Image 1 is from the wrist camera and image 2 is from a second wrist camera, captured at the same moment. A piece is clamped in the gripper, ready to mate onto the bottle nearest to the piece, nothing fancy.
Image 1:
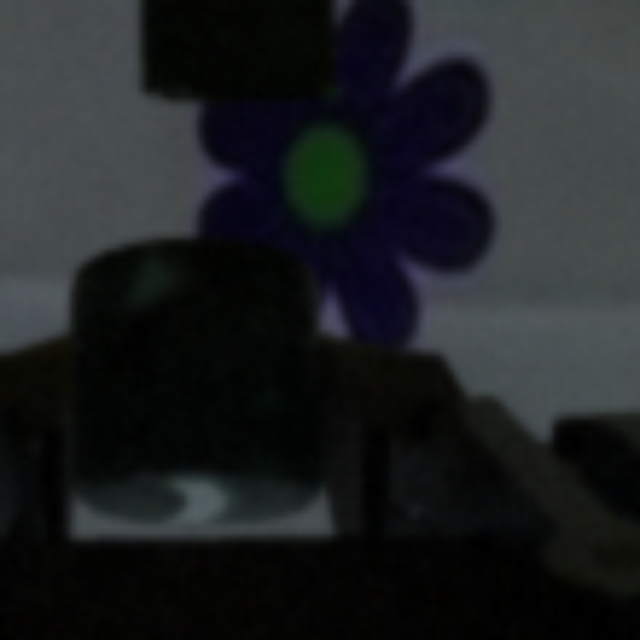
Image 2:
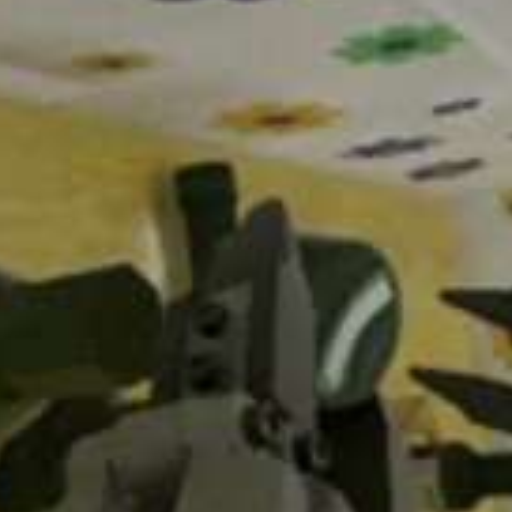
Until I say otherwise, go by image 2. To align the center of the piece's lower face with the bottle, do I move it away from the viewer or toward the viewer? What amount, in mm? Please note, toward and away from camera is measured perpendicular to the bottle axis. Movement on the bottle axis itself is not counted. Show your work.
Image 2: leading end at [244, 305], bottle at [127, 323]
Image 1: leading end at [193, 272], bottle at [242, 95]
Let g be the gap along the axis, d the offset away from image 2's camera, and s the offset downward in image 2
s ≈ 0.3 mm
In image 2 it looks 23.1 mm out along the axis: 0.77 g + 0.64 d = 23.1
In image 1 it looks 22.7 mm out along the axis: 1.0 g + 0.06 d - 0.06 s = 22.7
Solving: g = 22.2 mm, d = 9.4 mm
So: toward, 9.4 mm

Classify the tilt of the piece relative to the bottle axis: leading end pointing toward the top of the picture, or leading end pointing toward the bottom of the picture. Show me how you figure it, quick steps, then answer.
Leading end at [244, 305]
20 mm back along its center line: [319, 318]
If it were straight, that would be at [332, 289]
The difference has a component of 26.0 px toward the bottom of the picture
At about 5.35 px/mm, that's 26.0 / 5.35 = 4.9 mm
Its rear end leans asin(4.9 / 20) = 14° that way, so its leading end points toward the top of the picture
So: up

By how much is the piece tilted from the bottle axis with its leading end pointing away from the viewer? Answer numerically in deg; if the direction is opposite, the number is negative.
15

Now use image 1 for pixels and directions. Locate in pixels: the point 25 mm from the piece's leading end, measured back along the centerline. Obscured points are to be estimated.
[198, 470]

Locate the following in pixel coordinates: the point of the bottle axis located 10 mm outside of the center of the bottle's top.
[244, 173]

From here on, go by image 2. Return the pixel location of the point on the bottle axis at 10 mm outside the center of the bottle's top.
[167, 317]

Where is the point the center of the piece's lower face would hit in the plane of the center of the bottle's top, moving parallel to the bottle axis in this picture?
[155, 320]

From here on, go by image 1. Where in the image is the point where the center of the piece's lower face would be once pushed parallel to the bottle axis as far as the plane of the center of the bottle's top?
[189, 99]

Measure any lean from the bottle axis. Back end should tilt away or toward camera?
away

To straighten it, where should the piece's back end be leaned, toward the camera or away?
It should be leaned away from the camera.
